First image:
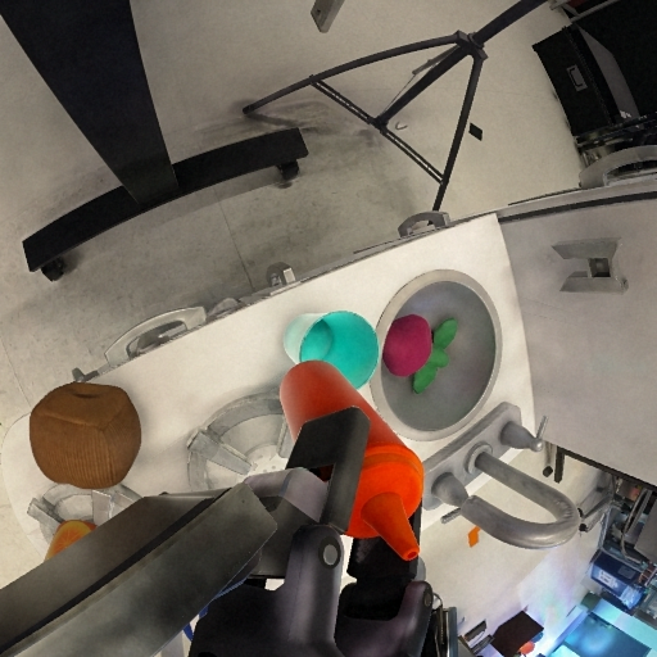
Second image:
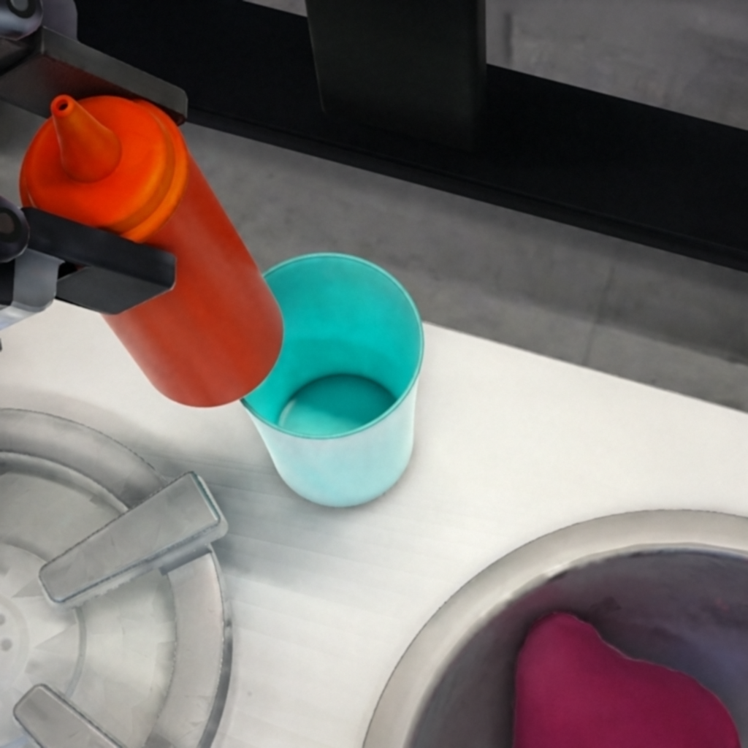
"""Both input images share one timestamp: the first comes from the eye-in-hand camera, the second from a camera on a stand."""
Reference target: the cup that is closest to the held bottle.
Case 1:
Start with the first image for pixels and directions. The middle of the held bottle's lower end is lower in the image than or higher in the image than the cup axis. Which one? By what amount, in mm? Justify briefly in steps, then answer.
Leading end at (312, 391), cup at (341, 354)
Gap along the axis ≈ 6.9 mm
Pushed straight in, it lands at (309, 387)
Its miss has a component of 30.8 px toward the bottom of the picture
Scale that way ≈ 1.76 px/mm
Offset = 30.8 / 1.76 = 17.5 mm
Answer: 17.5 mm lower

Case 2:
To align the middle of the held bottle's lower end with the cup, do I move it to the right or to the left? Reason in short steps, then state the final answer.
Leading end at (312, 391), cup at (341, 354)
Gap along the axis ≈ 6.9 mm
Pushed straight in, it lands at (309, 387)
Its miss has a component of 32.8 px to the left
Scale that way ≈ 1.72 px/mm
Offset = 32.8 / 1.72 = 19.1 mm
Answer: Right

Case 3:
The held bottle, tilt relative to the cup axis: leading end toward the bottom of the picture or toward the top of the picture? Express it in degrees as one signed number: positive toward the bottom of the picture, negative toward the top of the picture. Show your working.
Leading end at (312, 391)
50 mm back along its center line: (339, 436)
If it were straight, that would be at (350, 426)
The difference has a component of 9.0 px toward the bottom of the picture
At about 2.32 px/mm, that's 9.0 / 2.32 = 3.9 mm
Its rear end leans asin(3.9 / 50) = 4° that way, so its leading end points toward the top of the picture
Answer: -4

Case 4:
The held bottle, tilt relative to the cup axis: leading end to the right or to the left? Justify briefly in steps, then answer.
Leading end at (312, 391)
50 mm back along its center line: (339, 436)
If it were straight, that would be at (350, 426)
The difference has a component of 10.8 px to the left
At about 2.42 px/mm, that's 10.8 / 2.42 = 4.5 mm
Its rear end leans asin(4.5 / 50) = 5° that way, so its leading end points to the right
Answer: Right
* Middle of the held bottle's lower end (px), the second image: (211, 339)
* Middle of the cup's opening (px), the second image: (323, 343)
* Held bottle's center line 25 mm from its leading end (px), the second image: (184, 296)
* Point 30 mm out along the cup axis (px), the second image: (312, 292)
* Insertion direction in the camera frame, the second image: [0.05, 0.37, 0.93]
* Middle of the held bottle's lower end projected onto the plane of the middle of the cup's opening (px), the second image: (215, 350)
